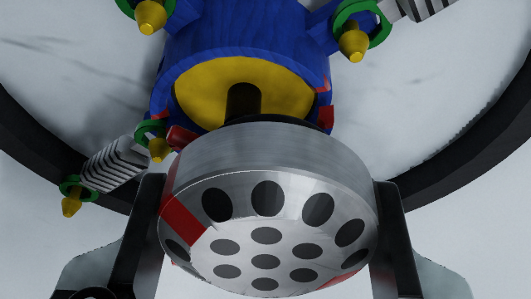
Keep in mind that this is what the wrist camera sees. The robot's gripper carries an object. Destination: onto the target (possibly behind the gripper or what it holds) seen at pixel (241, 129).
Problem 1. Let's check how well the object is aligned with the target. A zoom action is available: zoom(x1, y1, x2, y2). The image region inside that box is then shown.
zoom(110, 30, 370, 290)
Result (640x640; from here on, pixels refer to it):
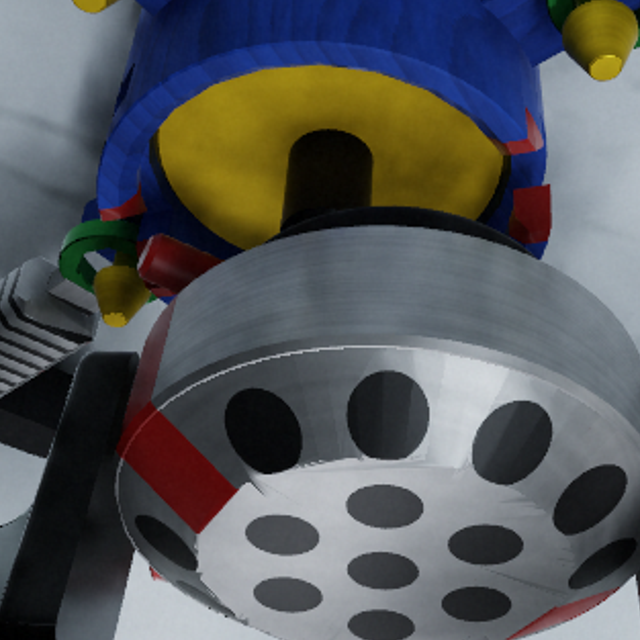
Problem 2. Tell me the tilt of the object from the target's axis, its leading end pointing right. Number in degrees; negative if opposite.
1
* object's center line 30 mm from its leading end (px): (384, 531)
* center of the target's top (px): (323, 245)
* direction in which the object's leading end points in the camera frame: [0.05, -0.71, 0.71]
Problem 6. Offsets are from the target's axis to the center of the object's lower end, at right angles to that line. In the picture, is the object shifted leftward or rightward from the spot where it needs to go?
It's shifted rightward.
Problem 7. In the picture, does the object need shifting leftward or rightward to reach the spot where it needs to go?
It needs shifting leftward.
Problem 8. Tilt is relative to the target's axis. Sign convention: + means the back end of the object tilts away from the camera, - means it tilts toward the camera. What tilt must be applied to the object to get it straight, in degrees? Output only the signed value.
+6
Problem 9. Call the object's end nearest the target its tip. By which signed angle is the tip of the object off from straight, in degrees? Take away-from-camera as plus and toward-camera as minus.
+6°
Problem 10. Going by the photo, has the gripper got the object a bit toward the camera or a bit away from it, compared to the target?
A bit away from the camera, 8.6 mm.
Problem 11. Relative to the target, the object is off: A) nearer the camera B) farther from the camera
B
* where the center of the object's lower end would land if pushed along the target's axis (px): (396, 290)
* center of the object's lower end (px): (394, 338)
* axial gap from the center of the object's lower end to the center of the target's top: 8.3 mm
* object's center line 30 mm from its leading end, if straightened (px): (389, 545)
